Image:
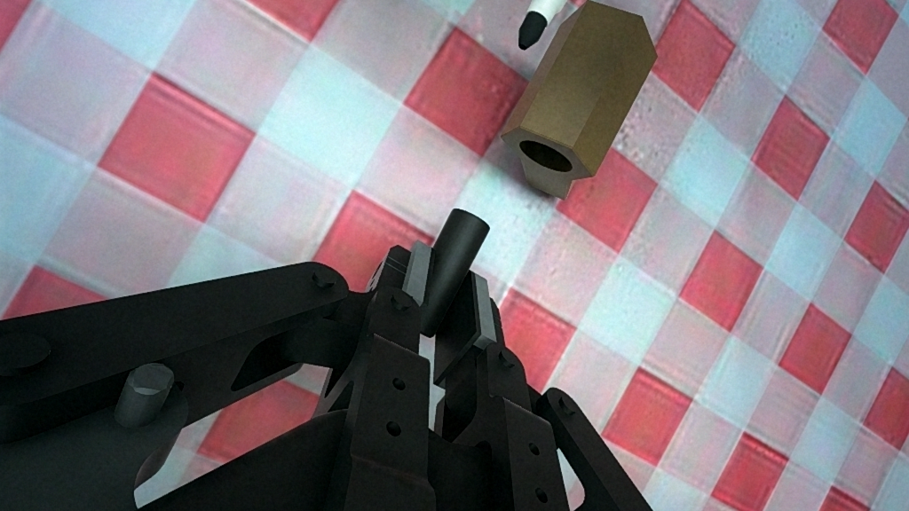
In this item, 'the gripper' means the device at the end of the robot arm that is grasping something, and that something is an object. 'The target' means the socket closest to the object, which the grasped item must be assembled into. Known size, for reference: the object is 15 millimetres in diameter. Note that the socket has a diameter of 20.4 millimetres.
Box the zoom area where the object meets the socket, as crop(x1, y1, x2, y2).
crop(400, 90, 750, 440)
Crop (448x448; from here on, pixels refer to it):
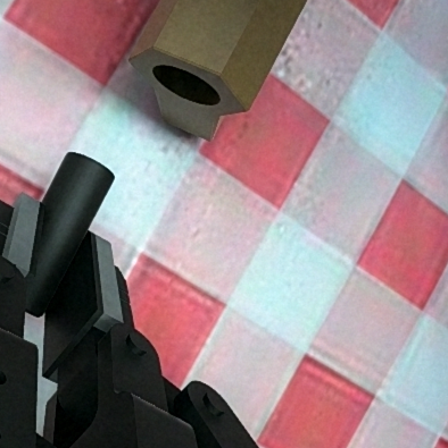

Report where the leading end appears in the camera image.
(90,165)

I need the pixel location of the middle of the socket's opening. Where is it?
(185,85)

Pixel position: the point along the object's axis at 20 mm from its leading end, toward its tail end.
(57,230)

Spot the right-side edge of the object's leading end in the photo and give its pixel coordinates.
(115,178)

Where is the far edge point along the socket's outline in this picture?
(178,95)

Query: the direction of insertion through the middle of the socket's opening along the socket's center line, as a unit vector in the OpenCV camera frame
[0.47, -0.88, 0.04]

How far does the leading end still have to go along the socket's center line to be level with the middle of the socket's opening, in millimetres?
32.0 mm

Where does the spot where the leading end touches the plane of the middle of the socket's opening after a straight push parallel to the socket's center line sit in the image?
(145,63)

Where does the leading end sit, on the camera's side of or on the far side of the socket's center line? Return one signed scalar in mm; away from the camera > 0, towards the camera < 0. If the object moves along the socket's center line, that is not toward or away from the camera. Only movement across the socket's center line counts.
-0.9

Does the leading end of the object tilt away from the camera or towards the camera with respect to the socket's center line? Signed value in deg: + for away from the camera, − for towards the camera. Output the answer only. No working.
7

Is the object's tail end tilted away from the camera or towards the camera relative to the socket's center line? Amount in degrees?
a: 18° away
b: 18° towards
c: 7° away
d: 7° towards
d

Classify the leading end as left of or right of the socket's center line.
left

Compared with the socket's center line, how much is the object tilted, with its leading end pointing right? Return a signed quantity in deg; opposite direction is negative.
-1
